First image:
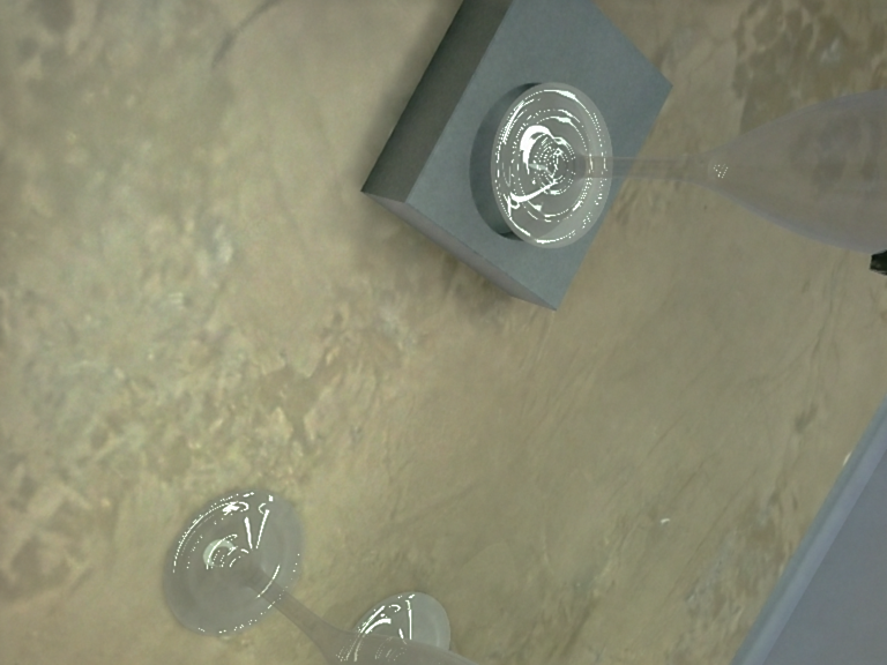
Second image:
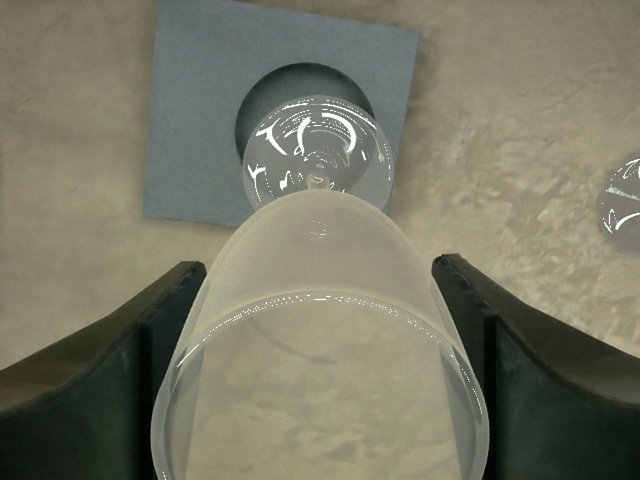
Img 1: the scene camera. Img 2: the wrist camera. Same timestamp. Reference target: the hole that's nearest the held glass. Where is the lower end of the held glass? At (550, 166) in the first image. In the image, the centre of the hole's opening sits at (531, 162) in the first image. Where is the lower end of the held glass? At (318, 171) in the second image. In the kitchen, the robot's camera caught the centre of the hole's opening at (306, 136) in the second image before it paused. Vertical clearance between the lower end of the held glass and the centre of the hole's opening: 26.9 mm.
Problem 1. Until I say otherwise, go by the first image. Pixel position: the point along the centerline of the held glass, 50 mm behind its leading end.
(638, 167)
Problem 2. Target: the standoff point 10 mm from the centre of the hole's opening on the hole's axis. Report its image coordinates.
(546, 165)
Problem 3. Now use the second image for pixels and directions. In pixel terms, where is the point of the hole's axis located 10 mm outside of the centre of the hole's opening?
(308, 139)
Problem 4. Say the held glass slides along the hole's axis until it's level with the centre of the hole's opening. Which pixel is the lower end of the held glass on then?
(311, 161)
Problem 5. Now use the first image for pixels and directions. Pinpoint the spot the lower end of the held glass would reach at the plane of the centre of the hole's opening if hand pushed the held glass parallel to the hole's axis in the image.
(509, 158)
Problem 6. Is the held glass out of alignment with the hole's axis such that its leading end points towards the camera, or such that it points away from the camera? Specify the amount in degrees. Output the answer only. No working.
0 degrees
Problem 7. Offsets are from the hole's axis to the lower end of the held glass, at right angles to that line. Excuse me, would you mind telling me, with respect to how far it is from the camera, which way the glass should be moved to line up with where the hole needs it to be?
Farther from the camera
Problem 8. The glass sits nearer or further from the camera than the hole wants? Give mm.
Nearer, 13.2 mm.
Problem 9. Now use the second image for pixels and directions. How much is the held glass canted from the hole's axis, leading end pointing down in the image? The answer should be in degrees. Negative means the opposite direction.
-1
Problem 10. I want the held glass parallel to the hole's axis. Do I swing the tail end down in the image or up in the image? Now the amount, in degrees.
Up, 1 degree
